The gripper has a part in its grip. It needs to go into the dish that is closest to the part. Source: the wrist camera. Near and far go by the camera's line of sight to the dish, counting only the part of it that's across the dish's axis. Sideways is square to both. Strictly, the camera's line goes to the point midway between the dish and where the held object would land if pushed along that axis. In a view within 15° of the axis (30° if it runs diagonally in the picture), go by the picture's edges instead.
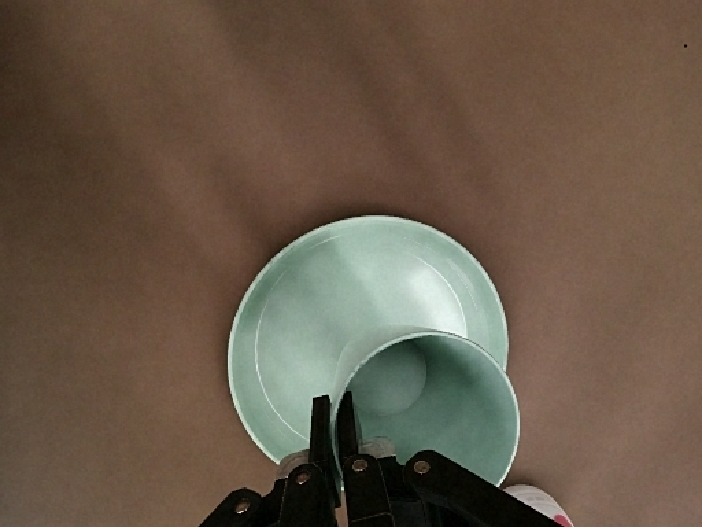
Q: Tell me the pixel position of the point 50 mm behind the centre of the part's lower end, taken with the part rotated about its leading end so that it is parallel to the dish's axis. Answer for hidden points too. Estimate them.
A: x=408, y=413
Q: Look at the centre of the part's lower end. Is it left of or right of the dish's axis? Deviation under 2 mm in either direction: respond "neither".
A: neither
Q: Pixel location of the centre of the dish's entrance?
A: x=375, y=360
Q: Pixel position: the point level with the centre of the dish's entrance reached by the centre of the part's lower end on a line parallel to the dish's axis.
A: x=376, y=358
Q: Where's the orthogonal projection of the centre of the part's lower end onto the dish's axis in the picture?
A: x=383, y=373
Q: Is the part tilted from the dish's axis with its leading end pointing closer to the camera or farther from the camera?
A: Farther
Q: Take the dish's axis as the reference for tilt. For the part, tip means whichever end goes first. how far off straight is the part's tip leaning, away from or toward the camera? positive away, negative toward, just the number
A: +7°
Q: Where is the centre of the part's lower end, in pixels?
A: x=384, y=371
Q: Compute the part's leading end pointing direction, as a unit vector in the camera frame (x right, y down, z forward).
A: [-0.12, 0.00, 0.99]
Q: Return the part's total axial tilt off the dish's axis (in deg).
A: 8°
